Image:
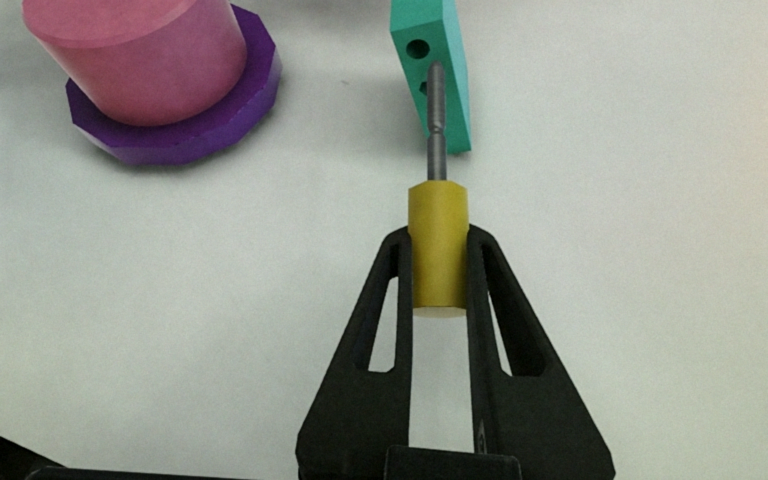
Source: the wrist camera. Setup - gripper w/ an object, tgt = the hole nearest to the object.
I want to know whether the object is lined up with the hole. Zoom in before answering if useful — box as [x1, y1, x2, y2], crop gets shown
[350, 20, 480, 150]
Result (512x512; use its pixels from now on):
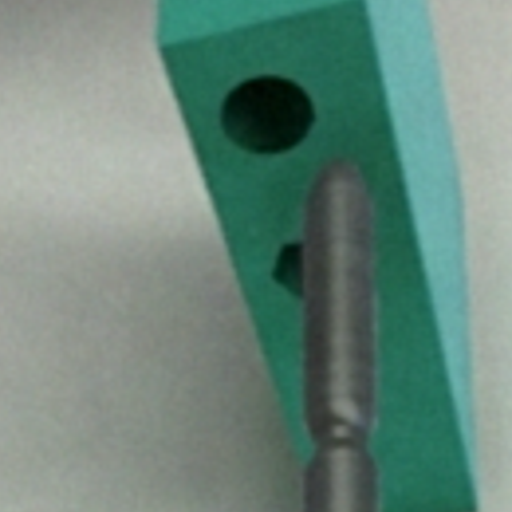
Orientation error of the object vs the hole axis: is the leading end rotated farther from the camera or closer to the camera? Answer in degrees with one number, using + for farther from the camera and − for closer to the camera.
-7
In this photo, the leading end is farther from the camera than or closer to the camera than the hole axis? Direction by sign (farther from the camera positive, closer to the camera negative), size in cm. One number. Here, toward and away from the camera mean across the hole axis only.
-0.02
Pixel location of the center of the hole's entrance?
(266, 116)
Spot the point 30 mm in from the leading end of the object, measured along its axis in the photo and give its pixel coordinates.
(341, 479)
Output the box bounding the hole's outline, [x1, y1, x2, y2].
[220, 76, 313, 154]
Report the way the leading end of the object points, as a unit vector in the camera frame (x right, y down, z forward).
[0.03, -0.94, 0.33]
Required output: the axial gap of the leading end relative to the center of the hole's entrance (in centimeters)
0.72 cm
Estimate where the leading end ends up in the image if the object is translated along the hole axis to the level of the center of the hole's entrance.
(337, 111)
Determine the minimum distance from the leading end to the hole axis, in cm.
0.61 cm
